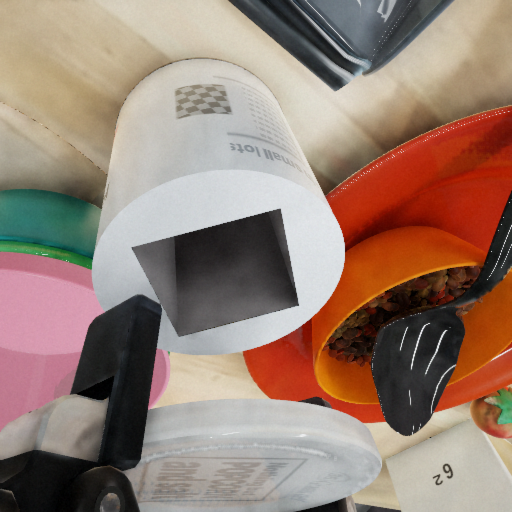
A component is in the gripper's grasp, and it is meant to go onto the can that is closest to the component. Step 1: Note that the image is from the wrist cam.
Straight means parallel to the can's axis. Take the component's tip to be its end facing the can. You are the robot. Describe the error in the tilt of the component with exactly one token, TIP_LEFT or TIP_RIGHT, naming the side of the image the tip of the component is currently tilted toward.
TIP_RIGHT

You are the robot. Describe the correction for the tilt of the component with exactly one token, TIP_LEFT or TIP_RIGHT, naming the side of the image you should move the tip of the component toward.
TIP_LEFT

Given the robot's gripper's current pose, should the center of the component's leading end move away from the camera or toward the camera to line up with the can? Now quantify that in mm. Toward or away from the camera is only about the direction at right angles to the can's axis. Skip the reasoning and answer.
toward, 26.9 mm

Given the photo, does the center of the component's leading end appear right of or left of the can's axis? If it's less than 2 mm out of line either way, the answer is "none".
left

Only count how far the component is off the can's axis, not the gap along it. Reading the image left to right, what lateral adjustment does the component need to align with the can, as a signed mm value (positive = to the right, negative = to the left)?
+6.0 mm

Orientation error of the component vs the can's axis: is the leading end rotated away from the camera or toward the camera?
toward

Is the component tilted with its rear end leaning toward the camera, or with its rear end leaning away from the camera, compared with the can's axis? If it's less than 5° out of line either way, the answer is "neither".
away
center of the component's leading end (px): (227, 458)
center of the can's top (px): (224, 279)
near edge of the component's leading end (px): (213, 398)
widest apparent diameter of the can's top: 255 px
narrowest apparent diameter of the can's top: 182 px
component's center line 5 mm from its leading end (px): (228, 478)
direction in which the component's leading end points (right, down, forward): [-0.06, -0.74, 0.66]

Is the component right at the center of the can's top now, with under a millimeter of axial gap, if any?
no
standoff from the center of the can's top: 40.4 mm
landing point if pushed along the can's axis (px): (213, 338)
